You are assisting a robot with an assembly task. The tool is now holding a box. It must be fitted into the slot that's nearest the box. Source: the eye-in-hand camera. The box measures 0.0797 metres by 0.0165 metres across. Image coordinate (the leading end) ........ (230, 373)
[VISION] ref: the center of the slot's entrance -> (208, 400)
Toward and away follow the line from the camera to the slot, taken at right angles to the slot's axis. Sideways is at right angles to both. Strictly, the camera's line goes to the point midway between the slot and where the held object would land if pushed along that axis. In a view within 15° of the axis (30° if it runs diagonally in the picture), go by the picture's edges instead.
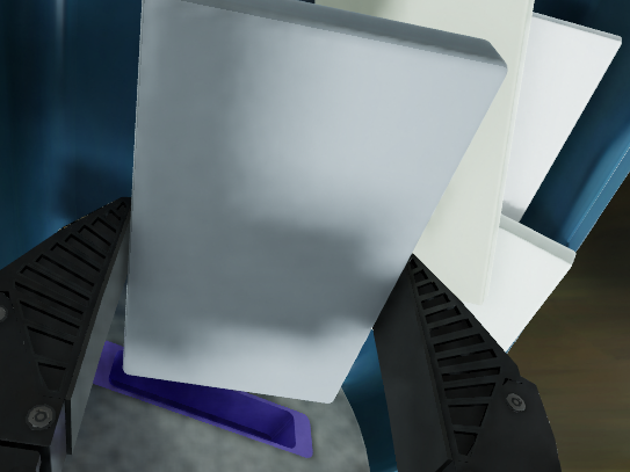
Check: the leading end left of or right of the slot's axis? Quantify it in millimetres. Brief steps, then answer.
Leading end at (230, 373), slot at (208, 400)
Gap along the axis ≈ 18.0 mm
Pushed straight in, it lands at (209, 400)
Its miss has a component of 1.0 px right
Scale that way ≈ 2.54 px/mm
Offset = 1.0 / 2.54 = 0.4 mm
Answer: right, 0.4 mm

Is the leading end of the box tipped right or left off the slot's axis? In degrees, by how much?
right, 13°

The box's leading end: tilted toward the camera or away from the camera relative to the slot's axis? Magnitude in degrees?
away, 14°
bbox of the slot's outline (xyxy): [106, 348, 296, 450]
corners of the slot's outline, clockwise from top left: (117, 348), (293, 413), (296, 450), (106, 384)
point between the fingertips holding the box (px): (262, 232)
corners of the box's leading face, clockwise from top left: (131, 341), (328, 371), (331, 406), (122, 376)
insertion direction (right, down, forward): [-0.48, 0.72, 0.50]
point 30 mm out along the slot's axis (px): (244, 354)
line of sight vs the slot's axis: 44°
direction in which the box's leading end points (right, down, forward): [-0.18, 0.74, 0.65]
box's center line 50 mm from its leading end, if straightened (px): (299, 285)
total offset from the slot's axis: 0.5 mm
